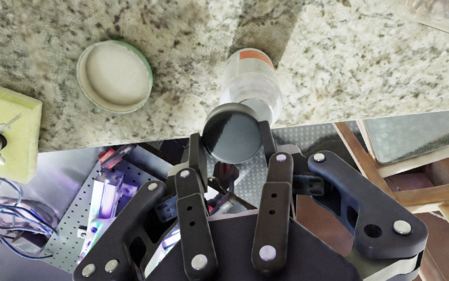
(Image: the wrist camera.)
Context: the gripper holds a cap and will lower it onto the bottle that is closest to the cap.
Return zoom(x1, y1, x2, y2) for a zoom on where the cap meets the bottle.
zoom(160, 20, 320, 180)
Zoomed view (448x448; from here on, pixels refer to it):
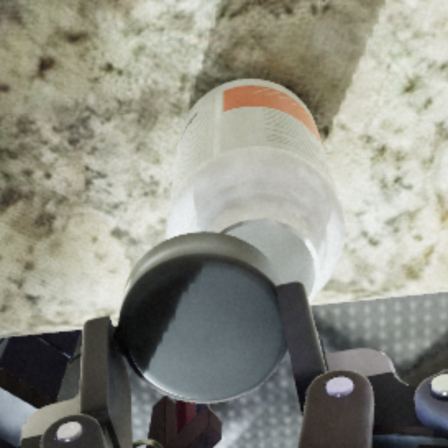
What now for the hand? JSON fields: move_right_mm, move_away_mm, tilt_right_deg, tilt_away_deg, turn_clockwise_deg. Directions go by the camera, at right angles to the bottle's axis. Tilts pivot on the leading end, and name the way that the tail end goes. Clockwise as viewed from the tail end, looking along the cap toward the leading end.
{"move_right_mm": 13.7, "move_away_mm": -1.0, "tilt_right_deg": -1, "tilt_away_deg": 0, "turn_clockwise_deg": 0}
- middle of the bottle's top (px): (258, 275)
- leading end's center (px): (204, 306)
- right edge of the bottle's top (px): (320, 274)
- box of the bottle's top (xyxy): [197, 219, 319, 328]
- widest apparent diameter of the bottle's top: 123 px
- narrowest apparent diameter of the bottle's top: 109 px
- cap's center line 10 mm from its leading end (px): (204, 326)
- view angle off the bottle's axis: 26.8°
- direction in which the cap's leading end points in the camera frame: [0.03, -0.51, 0.86]
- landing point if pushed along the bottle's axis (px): (205, 280)
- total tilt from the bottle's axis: 0.8°
